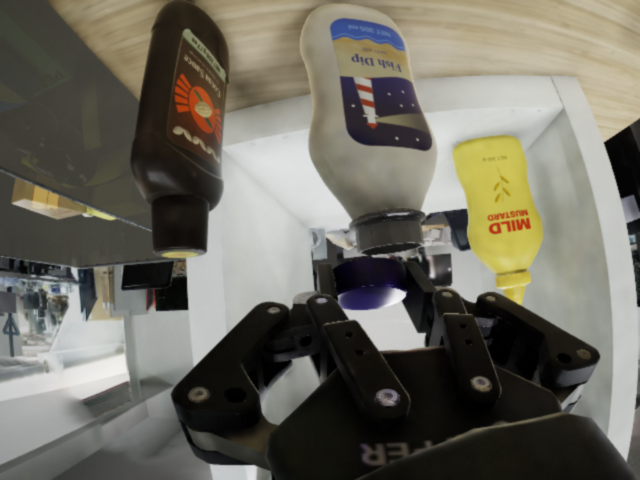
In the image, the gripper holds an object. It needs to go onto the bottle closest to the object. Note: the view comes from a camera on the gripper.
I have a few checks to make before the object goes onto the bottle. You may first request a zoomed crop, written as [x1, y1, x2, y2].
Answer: [270, 180, 460, 370]
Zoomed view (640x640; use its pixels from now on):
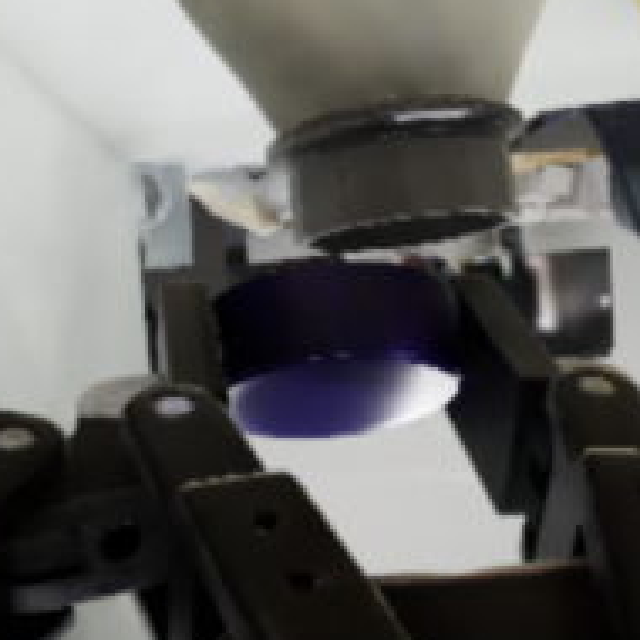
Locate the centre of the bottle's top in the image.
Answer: [408, 234]
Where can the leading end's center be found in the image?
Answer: [326, 316]
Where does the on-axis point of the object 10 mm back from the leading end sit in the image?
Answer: [332, 376]
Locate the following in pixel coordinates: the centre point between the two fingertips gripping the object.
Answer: [322, 332]
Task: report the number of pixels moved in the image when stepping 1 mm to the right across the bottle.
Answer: 6.6
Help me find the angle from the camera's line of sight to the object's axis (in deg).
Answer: 68°
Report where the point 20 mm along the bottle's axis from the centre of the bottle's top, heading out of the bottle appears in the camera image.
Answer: [424, 365]
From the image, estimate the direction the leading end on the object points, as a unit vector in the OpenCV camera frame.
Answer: [-0.03, -0.87, 0.48]
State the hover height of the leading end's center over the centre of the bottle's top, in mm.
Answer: 11 mm
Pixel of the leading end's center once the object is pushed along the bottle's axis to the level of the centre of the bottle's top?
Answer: [319, 249]
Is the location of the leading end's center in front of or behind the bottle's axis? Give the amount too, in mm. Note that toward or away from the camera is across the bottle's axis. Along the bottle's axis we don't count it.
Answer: Hard to tell from this view: probably between 2 mm behind and 18 mm behind. I'd look again from closer, or from another side.
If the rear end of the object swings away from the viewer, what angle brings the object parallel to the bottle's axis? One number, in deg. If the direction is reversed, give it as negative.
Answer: 19
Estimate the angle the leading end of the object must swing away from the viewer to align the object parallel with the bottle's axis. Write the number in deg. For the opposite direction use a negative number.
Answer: -19
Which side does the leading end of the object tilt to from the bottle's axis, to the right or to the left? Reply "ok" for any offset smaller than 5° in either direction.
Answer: ok
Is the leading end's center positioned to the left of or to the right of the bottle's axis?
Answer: Left
